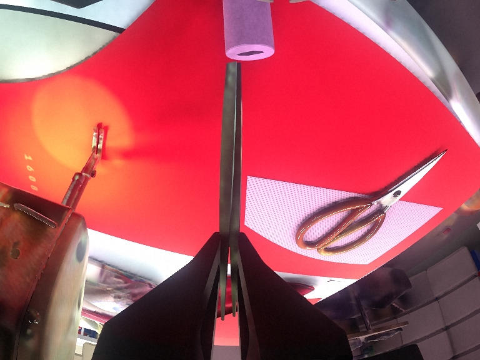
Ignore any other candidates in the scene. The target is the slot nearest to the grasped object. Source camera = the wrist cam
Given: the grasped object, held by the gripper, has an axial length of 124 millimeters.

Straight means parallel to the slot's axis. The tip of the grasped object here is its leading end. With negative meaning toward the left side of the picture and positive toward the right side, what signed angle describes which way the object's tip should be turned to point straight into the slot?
-4°
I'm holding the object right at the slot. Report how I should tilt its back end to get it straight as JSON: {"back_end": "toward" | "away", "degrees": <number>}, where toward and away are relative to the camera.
{"back_end": "away", "degrees": 9}
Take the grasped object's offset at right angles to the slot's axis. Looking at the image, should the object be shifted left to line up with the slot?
No
